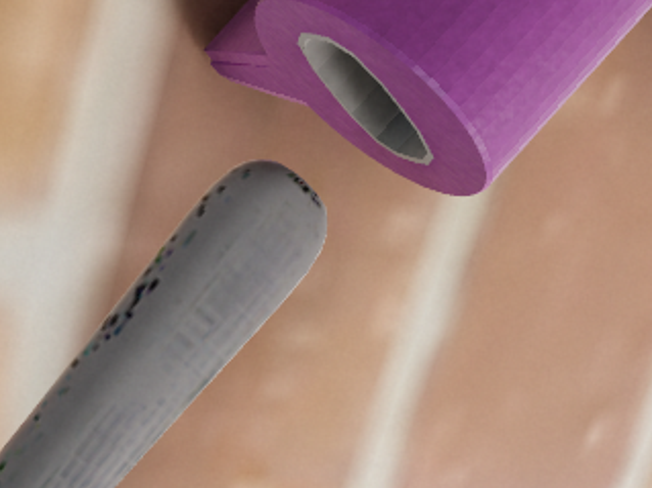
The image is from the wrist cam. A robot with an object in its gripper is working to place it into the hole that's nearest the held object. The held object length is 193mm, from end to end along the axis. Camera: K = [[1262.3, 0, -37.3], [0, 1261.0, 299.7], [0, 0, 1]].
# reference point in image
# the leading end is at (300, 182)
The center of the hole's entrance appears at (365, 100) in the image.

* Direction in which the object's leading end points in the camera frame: [0.64, -0.77, -0.03]
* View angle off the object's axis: 78°
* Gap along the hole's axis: 11.4 mm
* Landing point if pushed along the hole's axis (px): (370, 104)
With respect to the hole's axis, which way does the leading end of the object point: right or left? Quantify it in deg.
2° left
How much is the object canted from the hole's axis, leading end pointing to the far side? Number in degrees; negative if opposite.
-2
